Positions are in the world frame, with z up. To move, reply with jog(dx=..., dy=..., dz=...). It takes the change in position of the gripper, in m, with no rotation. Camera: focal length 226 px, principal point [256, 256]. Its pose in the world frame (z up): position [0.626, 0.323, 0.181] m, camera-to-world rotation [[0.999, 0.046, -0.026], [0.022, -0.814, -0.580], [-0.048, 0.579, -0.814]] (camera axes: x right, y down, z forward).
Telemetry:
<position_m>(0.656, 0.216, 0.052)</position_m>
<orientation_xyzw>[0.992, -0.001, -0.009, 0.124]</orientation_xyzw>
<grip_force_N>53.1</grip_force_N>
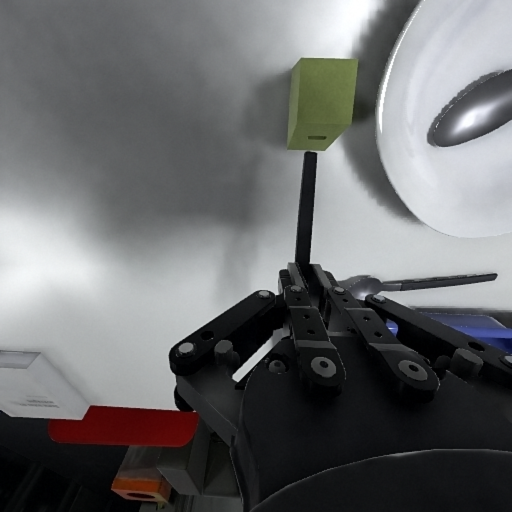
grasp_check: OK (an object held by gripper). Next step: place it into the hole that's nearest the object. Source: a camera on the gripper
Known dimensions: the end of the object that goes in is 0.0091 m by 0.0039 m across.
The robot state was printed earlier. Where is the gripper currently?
(0.656, 0.216, 0.052)
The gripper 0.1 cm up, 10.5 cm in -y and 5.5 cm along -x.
jog(dx=-0.055, dy=-0.105, dz=0.001)
